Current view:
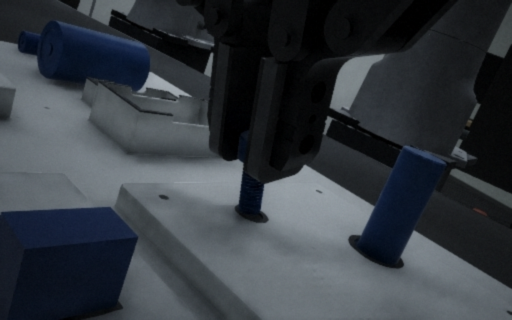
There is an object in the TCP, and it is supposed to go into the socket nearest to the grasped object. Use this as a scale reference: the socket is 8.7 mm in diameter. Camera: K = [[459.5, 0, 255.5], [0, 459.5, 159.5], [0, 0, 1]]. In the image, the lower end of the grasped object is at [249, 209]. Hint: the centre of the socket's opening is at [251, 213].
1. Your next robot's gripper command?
Tilt the object's rear end 11.7 degrees right and 11.3 degrees farther from the camera, pivoting on its lower end. Move the object 1.2 mm right and 1.4 mm farther from the camera. Then slide it straight in.
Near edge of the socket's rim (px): [249, 217]
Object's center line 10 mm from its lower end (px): [252, 184]
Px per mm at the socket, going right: 2.8
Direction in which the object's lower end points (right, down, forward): [-0.12, 0.89, 0.43]
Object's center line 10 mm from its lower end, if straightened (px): [259, 184]
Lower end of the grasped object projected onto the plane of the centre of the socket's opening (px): [247, 213]
